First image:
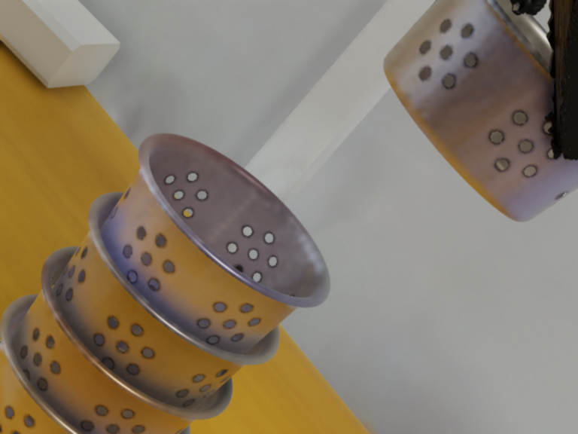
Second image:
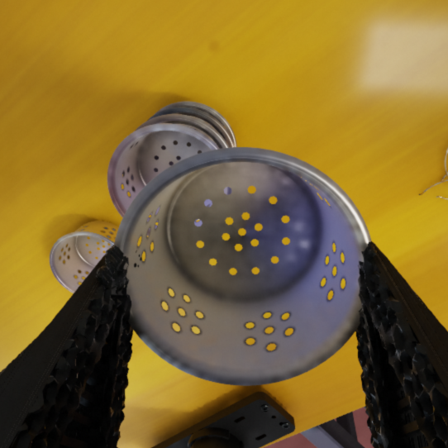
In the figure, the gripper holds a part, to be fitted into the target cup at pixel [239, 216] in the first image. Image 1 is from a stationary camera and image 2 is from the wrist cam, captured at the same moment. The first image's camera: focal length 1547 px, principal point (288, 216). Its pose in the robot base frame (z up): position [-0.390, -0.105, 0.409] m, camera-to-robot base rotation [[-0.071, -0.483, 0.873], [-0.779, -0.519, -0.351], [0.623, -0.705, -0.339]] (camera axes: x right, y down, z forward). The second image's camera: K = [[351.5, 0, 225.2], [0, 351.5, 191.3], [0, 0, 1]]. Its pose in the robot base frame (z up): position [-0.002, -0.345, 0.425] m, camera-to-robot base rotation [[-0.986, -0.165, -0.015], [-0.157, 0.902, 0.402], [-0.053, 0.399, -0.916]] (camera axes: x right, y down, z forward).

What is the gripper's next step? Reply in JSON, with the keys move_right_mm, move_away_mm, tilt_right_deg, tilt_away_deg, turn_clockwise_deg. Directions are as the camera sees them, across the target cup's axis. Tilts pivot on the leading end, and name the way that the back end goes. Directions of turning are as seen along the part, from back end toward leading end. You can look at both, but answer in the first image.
{"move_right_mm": -32.0, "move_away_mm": 29.7, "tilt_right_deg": -7, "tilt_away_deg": -4, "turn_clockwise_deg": 0}

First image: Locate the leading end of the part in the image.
(452, 142)

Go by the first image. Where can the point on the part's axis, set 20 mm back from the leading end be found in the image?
(507, 94)

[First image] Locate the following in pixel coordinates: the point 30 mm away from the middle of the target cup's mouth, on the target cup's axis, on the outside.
(299, 146)

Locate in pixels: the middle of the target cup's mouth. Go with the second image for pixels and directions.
(170, 187)

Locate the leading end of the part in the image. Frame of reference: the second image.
(242, 231)

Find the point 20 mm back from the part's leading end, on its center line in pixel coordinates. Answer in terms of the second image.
(241, 254)

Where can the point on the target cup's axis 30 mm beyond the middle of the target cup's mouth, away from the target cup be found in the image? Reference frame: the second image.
(158, 210)

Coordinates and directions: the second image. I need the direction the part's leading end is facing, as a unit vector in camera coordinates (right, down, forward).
[0.05, -0.26, 0.96]

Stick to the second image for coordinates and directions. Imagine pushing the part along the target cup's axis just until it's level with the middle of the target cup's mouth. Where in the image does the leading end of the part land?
(243, 169)

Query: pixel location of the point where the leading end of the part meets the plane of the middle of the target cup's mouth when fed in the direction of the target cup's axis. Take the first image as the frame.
(294, 315)

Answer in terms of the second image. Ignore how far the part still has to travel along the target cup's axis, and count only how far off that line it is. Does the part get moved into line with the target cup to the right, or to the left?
left

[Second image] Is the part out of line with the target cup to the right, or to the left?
right
